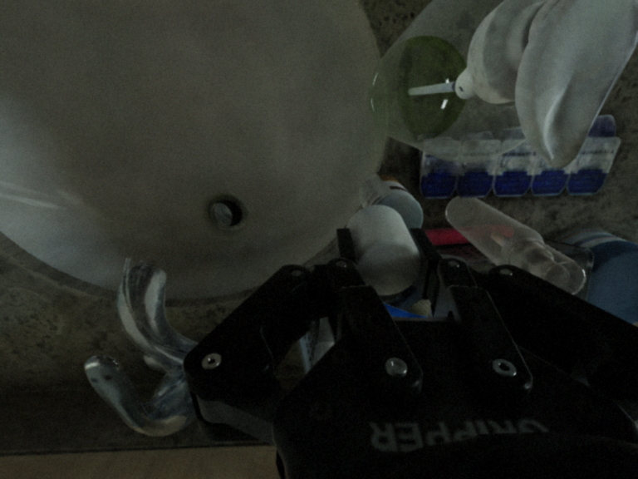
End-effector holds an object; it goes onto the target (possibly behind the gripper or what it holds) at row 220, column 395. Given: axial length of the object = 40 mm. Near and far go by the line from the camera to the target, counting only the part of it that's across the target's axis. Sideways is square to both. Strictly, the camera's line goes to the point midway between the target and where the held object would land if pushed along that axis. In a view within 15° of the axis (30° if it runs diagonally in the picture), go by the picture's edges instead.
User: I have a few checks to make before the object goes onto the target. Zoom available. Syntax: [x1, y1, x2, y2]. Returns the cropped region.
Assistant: [260, 110, 440, 290]
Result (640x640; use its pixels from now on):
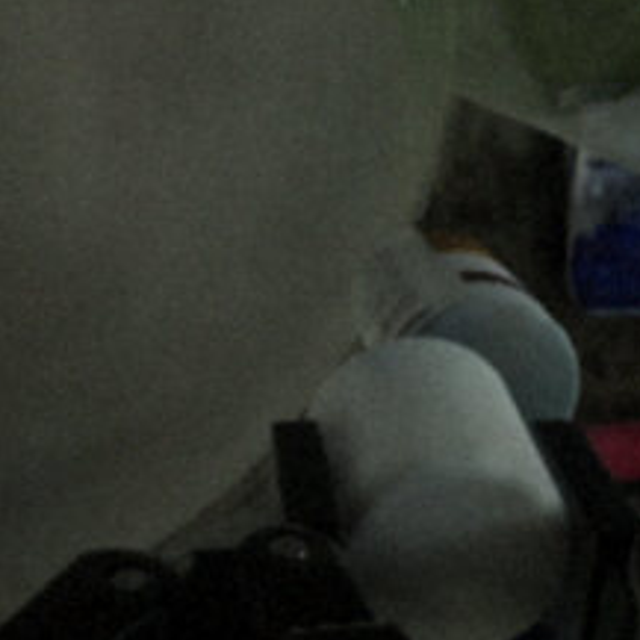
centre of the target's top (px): (481,393)
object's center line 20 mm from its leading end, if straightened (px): (424,479)
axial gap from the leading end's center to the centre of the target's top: 16 mm
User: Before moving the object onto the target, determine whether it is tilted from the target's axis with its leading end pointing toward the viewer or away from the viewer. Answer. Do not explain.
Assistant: toward
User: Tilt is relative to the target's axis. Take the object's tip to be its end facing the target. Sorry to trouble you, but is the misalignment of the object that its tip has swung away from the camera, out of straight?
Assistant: No
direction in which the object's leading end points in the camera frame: [0.02, -0.48, 0.88]
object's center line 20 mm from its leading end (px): (426,492)
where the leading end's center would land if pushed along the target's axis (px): (397,401)
